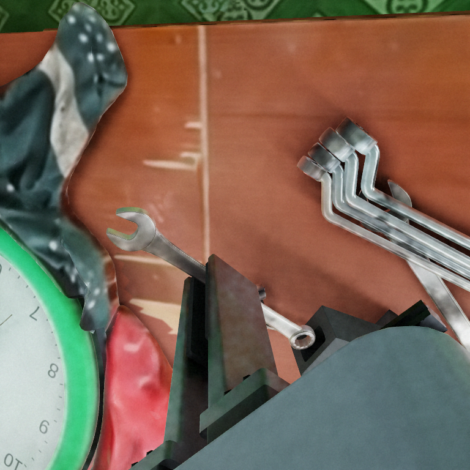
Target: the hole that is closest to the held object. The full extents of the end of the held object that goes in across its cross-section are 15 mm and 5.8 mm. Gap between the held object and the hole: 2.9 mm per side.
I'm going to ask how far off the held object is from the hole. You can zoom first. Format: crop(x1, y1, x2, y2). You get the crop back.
crop(220, 300, 340, 420)
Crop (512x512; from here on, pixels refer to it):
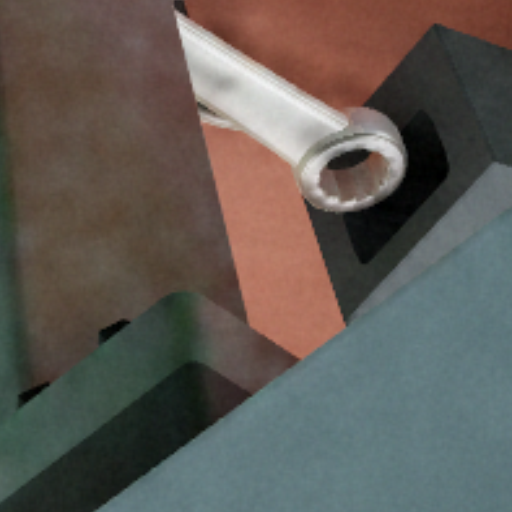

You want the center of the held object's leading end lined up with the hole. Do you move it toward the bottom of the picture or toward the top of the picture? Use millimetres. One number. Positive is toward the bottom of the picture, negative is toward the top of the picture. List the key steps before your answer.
Leading end at [385, 182], hole at [393, 187]
Gap along the axis ≈ 1.5 mm
Pushed straight in, it lands at [393, 185]
Its miss has a component of 1.7 px toward the top of the picture
Scale that way ≈ 7.64 px/mm
Offset = 1.7 / 7.64 = 0.2 mm
Final answer: 0.2

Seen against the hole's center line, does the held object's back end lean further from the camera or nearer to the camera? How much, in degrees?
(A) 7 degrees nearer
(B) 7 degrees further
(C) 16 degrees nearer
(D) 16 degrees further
A

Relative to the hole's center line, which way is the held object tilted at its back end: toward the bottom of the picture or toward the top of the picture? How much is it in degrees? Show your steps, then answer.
Leading end at [385, 182]
30 mm back along its center line: [232, 86]
If it were straight, that would be at [200, 126]
The difference has a component of 47.6 px toward the top of the picture
At about 8.06 px/mm, that's 47.6 / 8.06 = 5.9 mm
Its back end leans asin(5.9 / 30) = 11° that way, so its leading end points toward the bottom of the picture
Final answer: 11 degrees up
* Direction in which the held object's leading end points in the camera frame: [0.72, 0.52, 0.46]
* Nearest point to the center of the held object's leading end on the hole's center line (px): [384, 184]
